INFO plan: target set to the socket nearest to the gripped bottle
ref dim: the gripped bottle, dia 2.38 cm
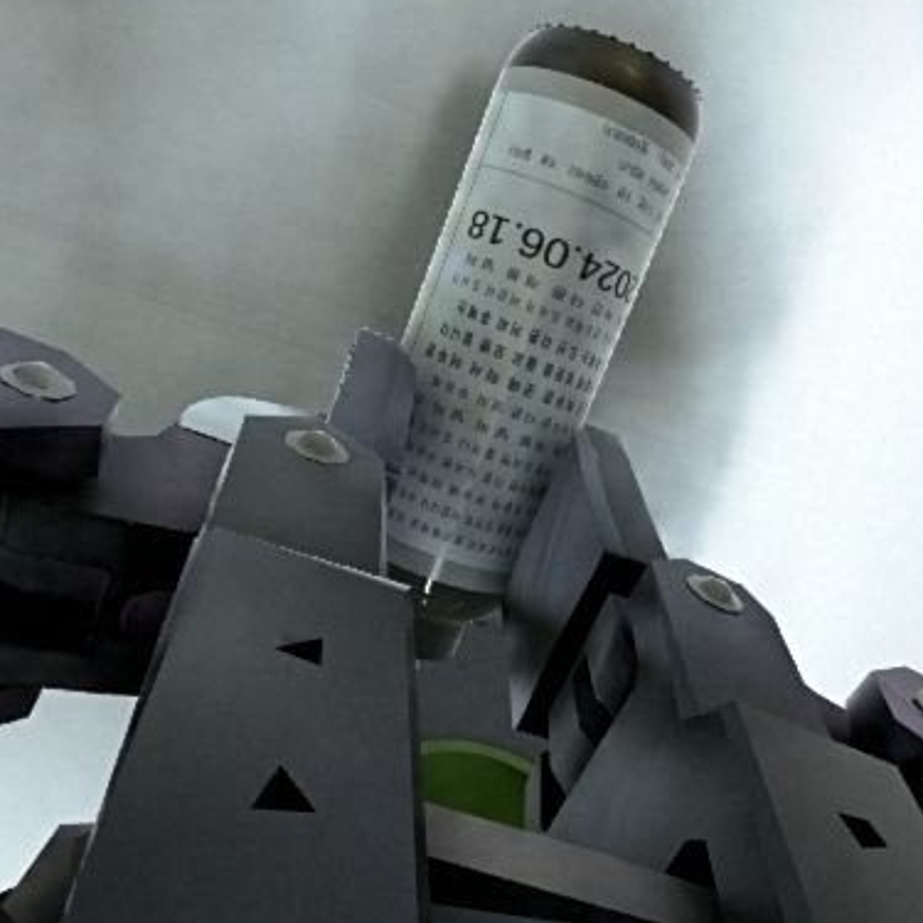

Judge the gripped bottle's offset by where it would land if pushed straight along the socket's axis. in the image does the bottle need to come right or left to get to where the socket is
right

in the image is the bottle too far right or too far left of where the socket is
too far left

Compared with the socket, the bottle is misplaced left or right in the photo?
Left

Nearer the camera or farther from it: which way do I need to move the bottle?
Nearer the camera.

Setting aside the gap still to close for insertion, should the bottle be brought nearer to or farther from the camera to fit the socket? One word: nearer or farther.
nearer

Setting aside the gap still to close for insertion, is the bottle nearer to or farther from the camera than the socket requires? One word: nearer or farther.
farther

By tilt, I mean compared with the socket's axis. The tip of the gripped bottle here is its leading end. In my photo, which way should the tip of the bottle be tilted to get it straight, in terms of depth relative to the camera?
Away from the camera

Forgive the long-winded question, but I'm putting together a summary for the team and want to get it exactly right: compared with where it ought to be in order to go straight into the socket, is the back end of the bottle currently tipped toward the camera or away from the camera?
Away

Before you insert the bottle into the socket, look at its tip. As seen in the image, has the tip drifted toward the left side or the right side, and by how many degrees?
The left side, 5.6 degrees
